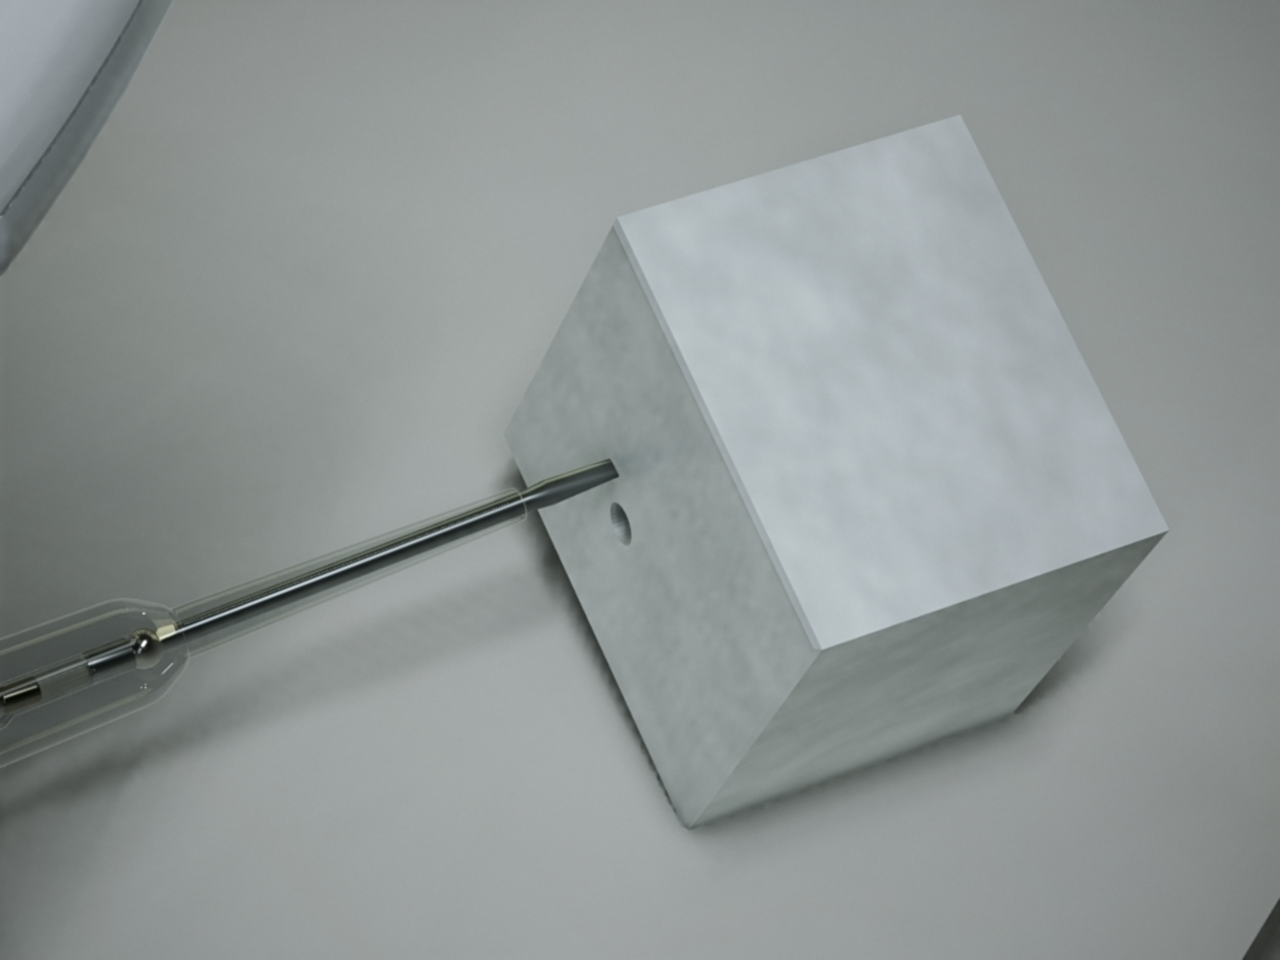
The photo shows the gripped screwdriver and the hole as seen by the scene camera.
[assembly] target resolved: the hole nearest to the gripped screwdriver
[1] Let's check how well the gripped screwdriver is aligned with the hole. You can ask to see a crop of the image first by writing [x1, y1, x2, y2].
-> [410, 380, 660, 630]
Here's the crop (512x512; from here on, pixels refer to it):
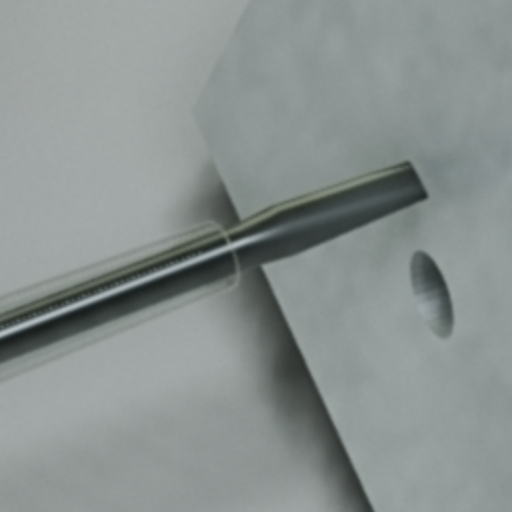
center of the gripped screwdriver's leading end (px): (418, 179)
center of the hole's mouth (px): (431, 294)
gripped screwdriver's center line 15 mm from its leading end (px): (203, 261)
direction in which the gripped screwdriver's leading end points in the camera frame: [0.88, -0.34, 0.32]
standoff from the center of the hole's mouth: 0.7 mm
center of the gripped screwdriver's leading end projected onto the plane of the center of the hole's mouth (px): (428, 175)
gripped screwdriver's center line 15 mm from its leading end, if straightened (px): (204, 247)
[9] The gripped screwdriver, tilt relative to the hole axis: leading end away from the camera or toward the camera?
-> toward
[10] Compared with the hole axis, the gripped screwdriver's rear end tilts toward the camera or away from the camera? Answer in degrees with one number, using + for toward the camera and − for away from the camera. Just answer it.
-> -4
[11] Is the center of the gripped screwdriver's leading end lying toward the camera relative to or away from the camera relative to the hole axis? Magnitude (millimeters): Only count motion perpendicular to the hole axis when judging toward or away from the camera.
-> 5.5 mm toward
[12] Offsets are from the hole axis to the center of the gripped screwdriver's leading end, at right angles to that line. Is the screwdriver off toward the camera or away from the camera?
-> toward the camera
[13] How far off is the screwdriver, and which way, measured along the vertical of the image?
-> 7.2 mm toward the top
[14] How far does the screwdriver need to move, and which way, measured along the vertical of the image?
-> 7.2 mm toward the bottom
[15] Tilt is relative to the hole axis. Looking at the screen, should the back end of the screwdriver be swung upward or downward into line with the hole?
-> upward
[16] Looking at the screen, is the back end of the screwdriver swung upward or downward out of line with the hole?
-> downward
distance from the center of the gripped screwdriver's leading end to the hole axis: 9.1 mm
